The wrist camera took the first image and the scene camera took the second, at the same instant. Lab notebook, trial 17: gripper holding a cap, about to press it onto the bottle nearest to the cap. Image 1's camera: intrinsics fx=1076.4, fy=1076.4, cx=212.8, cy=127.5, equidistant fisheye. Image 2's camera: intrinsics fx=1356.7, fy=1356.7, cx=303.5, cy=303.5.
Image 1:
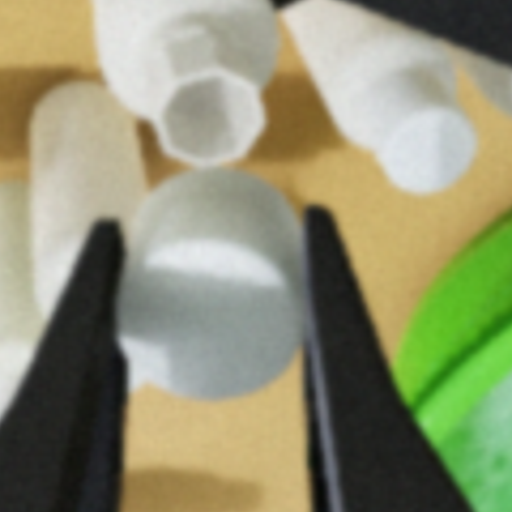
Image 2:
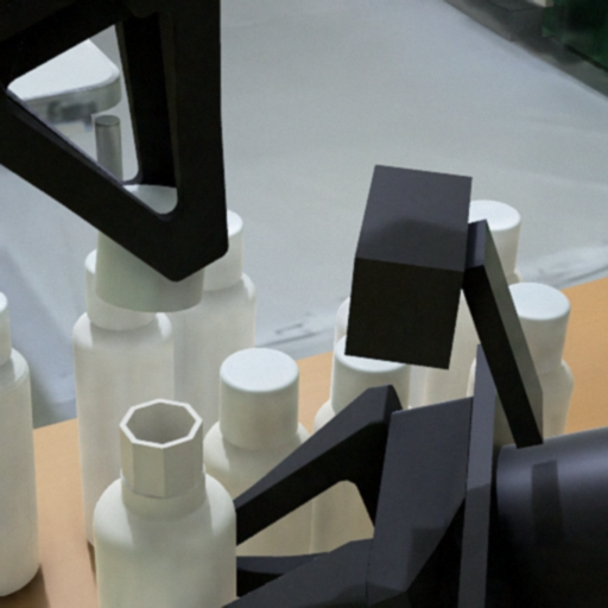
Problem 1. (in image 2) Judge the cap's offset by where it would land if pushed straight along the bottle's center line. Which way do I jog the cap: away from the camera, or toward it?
toward
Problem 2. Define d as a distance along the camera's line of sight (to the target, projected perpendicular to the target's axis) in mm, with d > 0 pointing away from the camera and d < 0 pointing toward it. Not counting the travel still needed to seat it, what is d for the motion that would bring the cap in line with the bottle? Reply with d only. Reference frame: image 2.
-3.6
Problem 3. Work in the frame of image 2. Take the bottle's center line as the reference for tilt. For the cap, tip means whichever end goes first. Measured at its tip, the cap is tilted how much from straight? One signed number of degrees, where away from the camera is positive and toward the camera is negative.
-12°
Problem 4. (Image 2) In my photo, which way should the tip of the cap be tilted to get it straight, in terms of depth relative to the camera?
Away from the camera
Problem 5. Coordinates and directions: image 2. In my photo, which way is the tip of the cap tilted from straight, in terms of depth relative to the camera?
Toward the camera
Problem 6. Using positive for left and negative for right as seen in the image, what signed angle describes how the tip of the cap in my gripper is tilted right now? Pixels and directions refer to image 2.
6°
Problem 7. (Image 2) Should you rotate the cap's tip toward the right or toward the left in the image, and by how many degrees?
Toward the right, 6°
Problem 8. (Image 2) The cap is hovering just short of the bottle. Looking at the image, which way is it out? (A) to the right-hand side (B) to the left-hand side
B
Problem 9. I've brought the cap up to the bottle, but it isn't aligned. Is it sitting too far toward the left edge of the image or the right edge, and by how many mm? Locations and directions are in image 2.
The left edge, 2.0 mm
